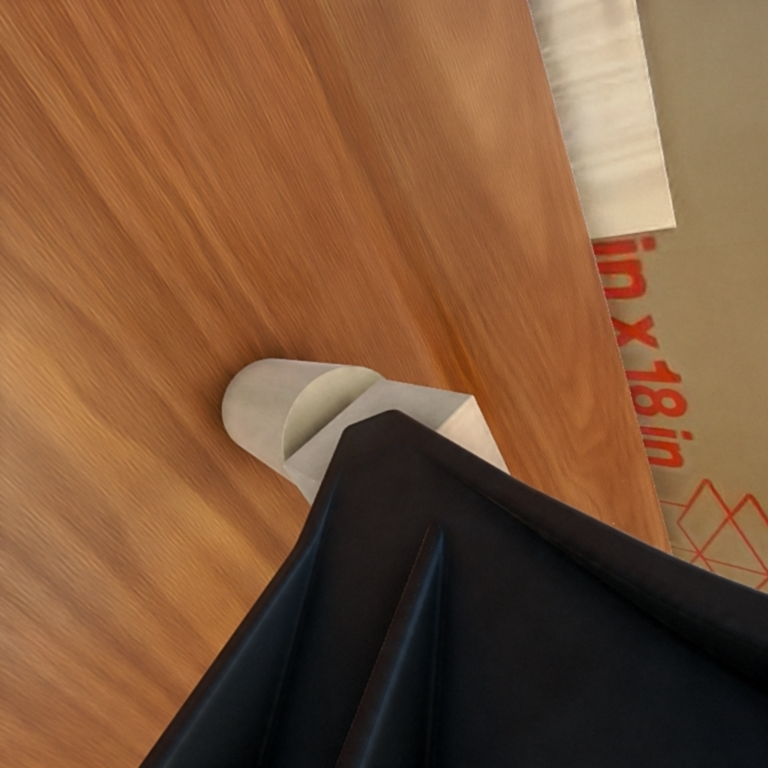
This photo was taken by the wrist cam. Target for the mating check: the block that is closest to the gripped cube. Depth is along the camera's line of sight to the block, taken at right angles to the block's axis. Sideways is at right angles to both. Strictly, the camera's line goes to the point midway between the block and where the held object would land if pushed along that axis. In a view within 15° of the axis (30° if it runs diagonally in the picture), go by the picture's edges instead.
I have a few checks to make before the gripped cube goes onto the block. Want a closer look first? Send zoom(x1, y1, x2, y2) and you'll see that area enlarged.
zoom(180, 280, 480, 580)
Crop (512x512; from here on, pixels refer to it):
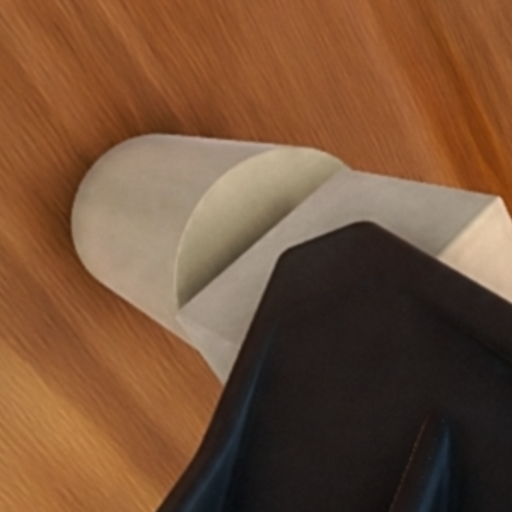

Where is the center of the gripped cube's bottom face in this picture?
[315, 324]

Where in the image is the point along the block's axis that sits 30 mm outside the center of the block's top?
[428, 340]

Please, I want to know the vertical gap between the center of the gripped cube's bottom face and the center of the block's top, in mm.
7.5

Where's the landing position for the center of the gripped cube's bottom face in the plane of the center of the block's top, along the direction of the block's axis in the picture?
[286, 306]

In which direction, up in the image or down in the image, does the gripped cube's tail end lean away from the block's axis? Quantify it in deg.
5 deg up

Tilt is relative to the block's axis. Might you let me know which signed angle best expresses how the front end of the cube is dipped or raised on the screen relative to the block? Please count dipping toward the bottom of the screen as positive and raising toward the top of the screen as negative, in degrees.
+5°

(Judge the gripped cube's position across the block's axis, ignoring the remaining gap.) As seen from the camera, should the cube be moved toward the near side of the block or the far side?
near

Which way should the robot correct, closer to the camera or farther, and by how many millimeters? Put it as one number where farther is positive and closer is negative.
-3.6 mm
